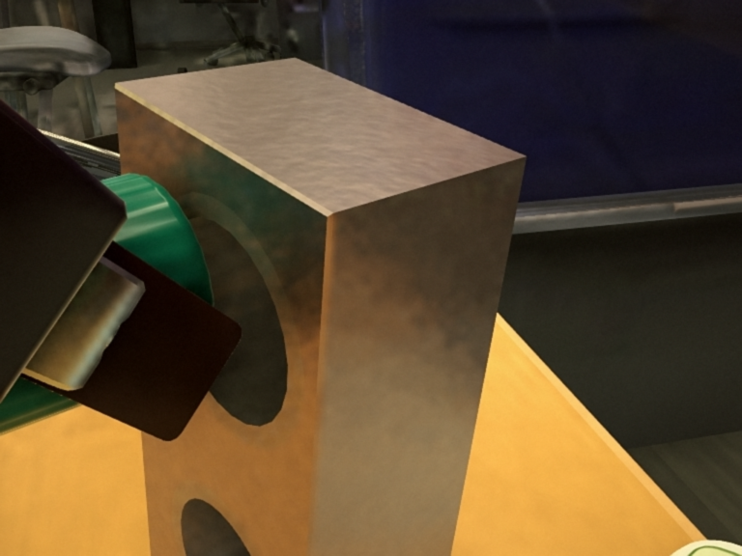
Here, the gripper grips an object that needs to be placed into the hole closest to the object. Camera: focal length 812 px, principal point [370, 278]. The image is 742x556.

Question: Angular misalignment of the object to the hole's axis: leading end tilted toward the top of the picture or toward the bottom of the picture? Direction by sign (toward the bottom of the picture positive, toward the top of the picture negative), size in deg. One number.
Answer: -1
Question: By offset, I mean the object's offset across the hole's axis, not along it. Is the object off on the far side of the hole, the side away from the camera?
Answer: Yes
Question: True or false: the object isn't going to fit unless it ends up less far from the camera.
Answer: True
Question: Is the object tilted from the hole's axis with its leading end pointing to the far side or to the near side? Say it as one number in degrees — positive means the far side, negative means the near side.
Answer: 0
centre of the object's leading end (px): [164, 268]
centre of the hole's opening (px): [223, 323]
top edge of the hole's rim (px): [187, 219]
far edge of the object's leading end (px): [130, 283]
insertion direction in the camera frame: [0.75, -0.28, 0.60]
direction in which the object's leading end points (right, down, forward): [0.74, -0.29, 0.61]
